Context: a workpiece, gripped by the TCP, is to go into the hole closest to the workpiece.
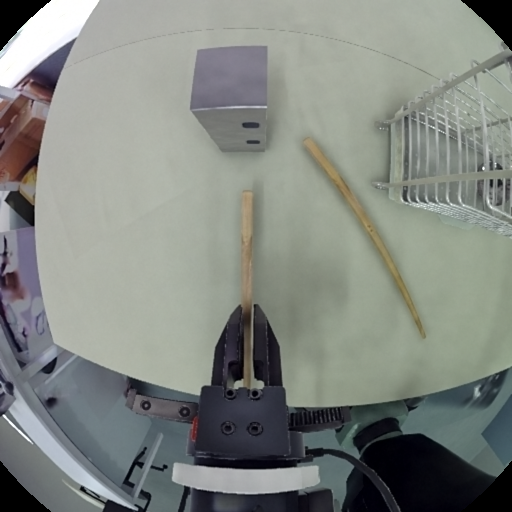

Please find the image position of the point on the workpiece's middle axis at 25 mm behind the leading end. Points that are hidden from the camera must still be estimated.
[247, 228]
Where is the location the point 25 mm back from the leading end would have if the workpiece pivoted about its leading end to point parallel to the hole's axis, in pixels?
[246, 227]
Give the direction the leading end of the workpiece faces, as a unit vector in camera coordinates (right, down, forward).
[0.01, -0.98, -0.19]
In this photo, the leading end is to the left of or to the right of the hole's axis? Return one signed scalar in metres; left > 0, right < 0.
+0.0030
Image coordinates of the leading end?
[247, 190]
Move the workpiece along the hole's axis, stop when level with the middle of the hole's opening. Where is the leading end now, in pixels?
[248, 141]
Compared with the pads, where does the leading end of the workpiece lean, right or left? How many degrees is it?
1.9° right
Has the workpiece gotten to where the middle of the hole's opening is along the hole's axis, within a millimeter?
No
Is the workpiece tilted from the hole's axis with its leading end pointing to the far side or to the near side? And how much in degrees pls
1.2° to the far side
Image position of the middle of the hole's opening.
[253, 142]
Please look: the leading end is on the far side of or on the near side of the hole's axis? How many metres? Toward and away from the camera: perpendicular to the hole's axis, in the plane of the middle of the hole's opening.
Can't tell exactly from this view: probably between 0.0090 m to the near side and 0.0020 m to the far side. A closer look or another angle would help.
